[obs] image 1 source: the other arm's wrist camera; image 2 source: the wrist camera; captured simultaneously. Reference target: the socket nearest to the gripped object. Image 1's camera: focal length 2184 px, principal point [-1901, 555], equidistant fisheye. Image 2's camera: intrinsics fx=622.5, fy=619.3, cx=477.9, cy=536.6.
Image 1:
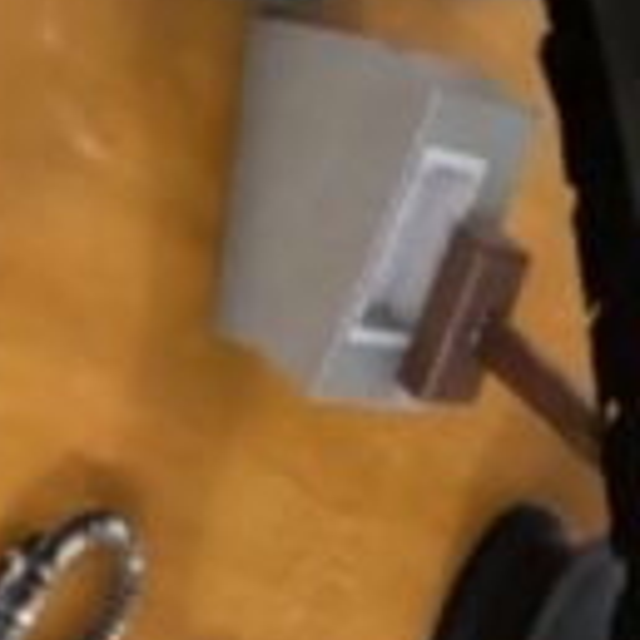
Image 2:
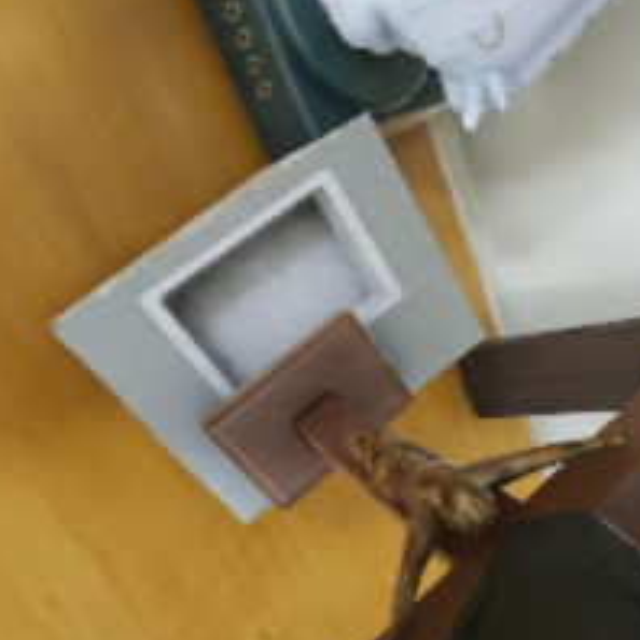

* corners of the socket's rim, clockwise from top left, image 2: [156, 298], [321, 183], [390, 296], [246, 403]
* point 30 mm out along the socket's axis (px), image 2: [307, 303]
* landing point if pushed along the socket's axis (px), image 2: [303, 405]
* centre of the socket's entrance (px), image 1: [418, 250]
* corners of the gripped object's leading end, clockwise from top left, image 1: [453, 222], [506, 232], [446, 387], [391, 380]
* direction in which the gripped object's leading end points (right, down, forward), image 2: [-0.45, -0.30, 0.84]
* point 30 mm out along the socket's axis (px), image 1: [482, 306]

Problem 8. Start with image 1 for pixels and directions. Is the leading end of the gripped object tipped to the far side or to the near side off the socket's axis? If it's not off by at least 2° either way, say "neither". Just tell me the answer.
far side

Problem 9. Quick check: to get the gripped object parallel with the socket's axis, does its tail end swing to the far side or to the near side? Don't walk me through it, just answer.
far side

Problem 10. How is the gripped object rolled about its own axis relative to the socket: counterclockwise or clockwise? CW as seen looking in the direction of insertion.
counterclockwise
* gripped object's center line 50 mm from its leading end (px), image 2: [351, 435]
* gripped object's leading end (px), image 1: [450, 306]
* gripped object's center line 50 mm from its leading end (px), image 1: [550, 397]
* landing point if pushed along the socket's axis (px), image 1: [443, 300]

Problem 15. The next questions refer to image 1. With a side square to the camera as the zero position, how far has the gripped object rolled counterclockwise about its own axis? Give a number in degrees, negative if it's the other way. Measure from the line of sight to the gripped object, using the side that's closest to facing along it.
17

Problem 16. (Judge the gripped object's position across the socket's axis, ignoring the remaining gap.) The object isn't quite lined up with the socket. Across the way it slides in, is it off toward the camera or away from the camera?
away

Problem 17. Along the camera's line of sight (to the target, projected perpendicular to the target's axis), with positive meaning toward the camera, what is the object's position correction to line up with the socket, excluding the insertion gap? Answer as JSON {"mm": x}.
{"mm": 31.1}
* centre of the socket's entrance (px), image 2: [282, 297]

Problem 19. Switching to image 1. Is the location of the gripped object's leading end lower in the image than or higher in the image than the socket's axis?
lower

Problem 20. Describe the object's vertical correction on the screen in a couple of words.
Move it up
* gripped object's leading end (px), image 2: [306, 408]
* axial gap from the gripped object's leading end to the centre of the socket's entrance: 3.5 mm
